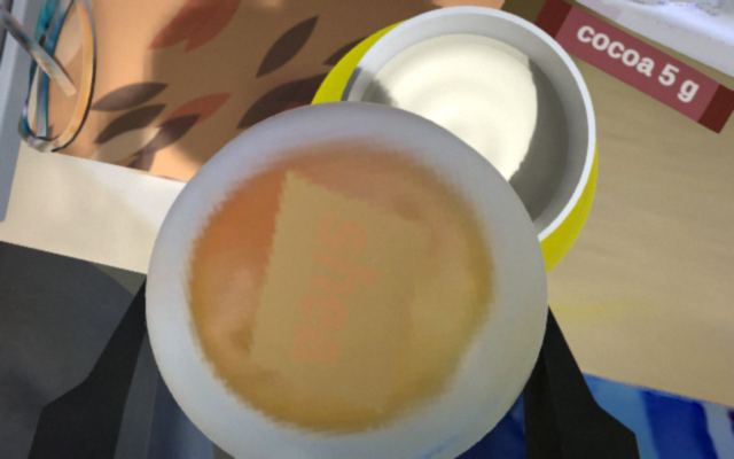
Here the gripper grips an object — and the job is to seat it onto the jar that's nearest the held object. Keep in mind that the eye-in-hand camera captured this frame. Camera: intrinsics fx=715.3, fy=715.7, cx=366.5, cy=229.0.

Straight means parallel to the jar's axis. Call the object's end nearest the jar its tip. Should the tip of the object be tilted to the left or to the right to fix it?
The tip should be tilted to the right.

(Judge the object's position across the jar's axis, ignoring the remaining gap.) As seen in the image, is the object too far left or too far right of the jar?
Too far left

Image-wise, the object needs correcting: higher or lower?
Higher

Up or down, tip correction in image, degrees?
Down 11°
